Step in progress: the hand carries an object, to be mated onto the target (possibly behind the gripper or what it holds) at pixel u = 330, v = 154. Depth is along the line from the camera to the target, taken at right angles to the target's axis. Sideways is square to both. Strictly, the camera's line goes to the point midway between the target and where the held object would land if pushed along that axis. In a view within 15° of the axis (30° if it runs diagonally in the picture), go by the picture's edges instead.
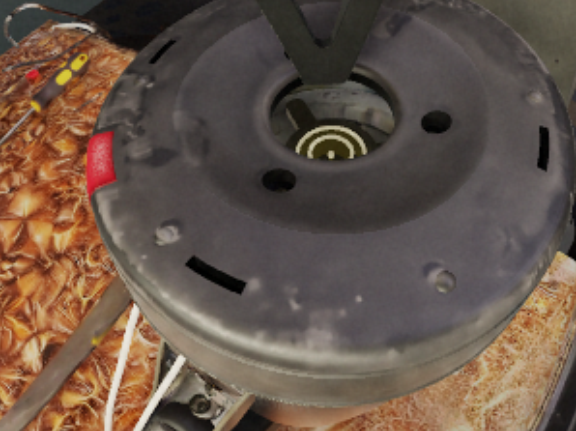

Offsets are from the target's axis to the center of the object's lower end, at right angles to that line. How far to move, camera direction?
5 mm away from the camera.
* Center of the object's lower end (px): (332, 158)
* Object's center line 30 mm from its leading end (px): (331, 87)
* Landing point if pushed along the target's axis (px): (332, 165)
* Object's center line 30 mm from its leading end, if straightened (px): (332, 87)
